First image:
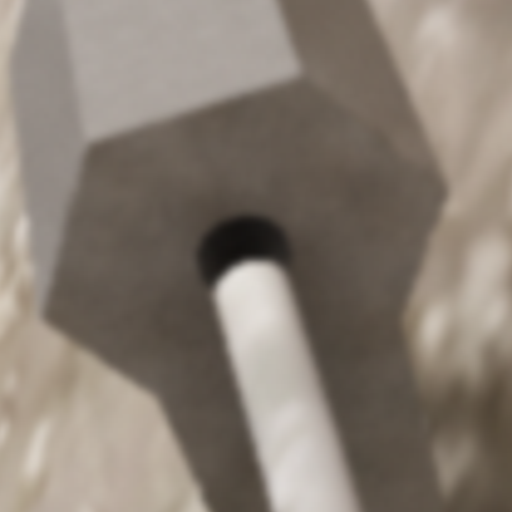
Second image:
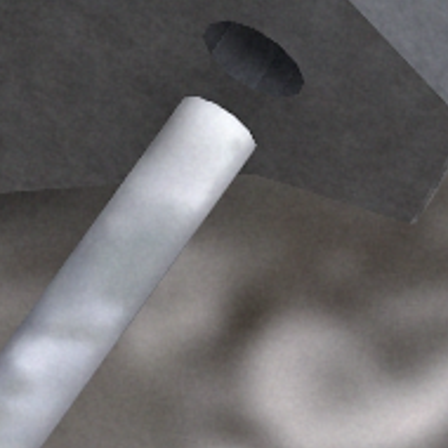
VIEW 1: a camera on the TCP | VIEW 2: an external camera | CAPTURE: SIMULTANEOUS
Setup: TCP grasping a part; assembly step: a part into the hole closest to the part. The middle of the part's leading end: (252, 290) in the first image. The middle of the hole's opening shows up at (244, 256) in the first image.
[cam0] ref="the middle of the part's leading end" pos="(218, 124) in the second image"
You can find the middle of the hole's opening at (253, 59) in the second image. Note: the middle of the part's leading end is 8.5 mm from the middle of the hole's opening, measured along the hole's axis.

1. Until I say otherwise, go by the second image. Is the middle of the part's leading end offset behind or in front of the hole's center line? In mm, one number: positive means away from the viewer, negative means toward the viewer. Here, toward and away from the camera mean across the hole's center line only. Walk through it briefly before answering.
The second image: leading end at (218, 124), hole at (253, 59)
The first image: leading end at (252, 290), hole at (244, 256)
Let g be the gap along the axis, d the offset away from the second image's camera, and s the offset to the right in the second image
s ≈ 0.8 mm
In the second image it looks 6.9 mm out along the axis: 0.89 g + 0.45 d = 6.9
In the first image it looks -0.1 mm across the axis (right is positive): 0.48 d + 0.87 s = -0.1
Solving: g = 8.6 mm, d = -1.7 mm
Answer: -1.7

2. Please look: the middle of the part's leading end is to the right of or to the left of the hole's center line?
Right

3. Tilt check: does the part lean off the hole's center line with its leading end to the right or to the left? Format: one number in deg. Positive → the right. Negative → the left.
2
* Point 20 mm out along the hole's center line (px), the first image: (274, 368)
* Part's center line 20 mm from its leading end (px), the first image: (291, 422)
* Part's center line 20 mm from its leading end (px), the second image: (100, 287)
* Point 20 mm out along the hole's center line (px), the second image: (146, 217)
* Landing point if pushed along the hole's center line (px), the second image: (264, 57)
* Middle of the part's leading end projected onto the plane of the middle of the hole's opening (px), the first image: (240, 244)
